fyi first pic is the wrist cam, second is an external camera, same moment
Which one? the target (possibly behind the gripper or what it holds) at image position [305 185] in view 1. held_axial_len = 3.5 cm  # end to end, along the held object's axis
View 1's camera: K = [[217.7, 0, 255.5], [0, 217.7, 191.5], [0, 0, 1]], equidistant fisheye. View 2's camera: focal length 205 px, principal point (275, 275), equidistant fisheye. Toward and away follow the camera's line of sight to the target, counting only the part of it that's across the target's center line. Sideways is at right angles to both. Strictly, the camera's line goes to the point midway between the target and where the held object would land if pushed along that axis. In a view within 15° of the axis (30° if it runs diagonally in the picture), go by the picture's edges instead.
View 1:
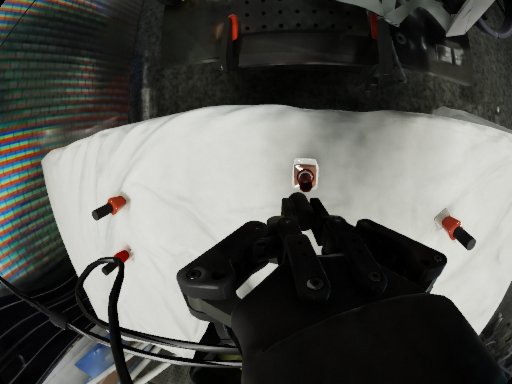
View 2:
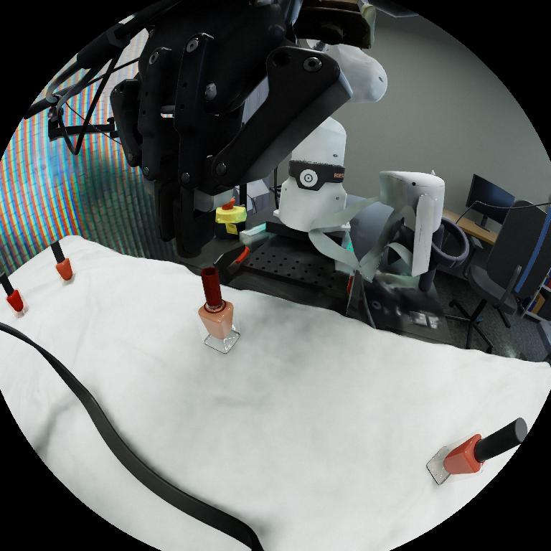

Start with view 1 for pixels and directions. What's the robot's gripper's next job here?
Swing the held object's back end 11 degrees left and 4 degrees to the near side, pivoting on its leading end. Shift the held object 7.4 mm right and 8.0 mm to the near side. Then push it straight on.
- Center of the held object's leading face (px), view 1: (297, 201)
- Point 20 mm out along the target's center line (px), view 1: (306, 192)
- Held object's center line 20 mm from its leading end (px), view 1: (301, 211)
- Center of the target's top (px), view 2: (209, 271)
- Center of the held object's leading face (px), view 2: (189, 250)
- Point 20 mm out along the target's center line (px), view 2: (205, 246)
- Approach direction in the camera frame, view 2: [-0.05, 0.82, 0.57]
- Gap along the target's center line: 19.4 mm
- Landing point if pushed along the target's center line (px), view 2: (194, 275)
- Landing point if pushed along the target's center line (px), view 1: (297, 194)
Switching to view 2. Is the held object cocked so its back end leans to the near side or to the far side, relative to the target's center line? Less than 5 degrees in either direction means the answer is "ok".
Near side
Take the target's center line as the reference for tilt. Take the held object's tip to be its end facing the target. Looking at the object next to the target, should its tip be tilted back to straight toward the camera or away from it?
Its tip should be tilted back toward the camera.
